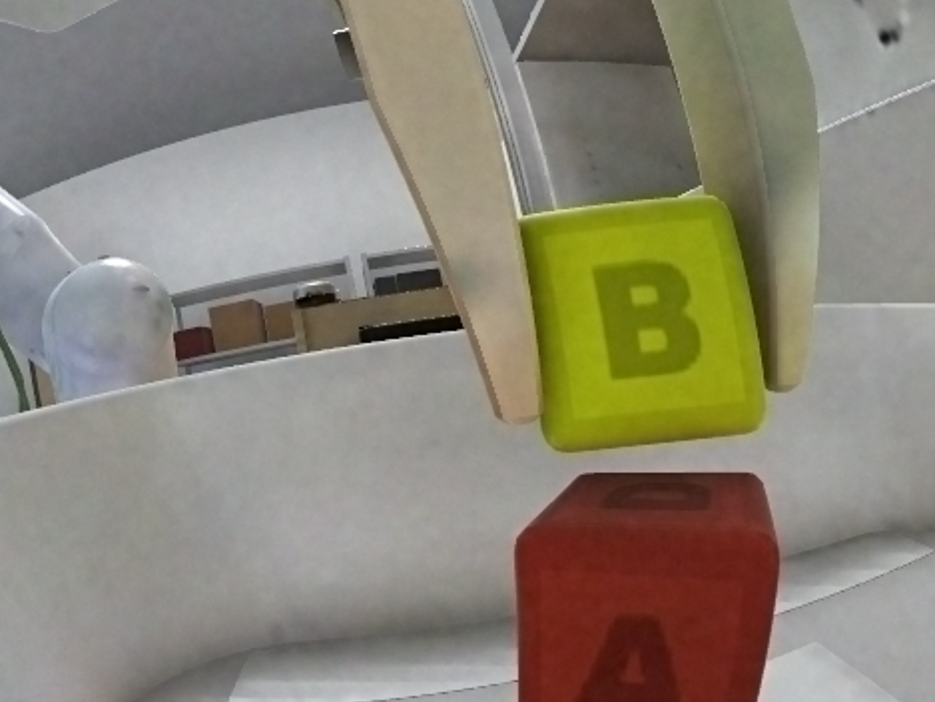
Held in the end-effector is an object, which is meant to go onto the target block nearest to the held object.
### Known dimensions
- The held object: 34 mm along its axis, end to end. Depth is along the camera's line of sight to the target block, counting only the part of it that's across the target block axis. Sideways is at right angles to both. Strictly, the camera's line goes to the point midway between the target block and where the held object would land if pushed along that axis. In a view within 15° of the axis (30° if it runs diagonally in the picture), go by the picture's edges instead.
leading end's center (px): [643, 438]
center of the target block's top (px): [656, 495]
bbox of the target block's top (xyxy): [514, 468, 776, 537]
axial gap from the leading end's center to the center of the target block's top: 5.4 mm
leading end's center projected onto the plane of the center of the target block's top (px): [644, 470]
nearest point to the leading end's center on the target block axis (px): [655, 456]
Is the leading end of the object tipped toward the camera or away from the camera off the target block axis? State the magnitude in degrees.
toward, 6 degrees
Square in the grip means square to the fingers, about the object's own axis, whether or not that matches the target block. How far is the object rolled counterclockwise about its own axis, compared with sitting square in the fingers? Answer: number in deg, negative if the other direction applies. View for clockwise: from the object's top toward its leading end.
-8
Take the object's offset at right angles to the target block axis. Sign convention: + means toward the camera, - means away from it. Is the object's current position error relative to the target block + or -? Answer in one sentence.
The error is -.
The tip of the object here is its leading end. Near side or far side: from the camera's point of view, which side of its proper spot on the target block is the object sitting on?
Far side
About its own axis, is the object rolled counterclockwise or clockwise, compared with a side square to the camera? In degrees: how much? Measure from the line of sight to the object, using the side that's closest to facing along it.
counterclockwise, 11 degrees
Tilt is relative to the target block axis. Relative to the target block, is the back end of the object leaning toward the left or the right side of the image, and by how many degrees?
Toward the left side, 2 degrees
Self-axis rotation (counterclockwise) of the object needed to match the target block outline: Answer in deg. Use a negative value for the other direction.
-19
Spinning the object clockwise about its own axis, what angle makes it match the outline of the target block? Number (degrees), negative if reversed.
19
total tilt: 6 degrees
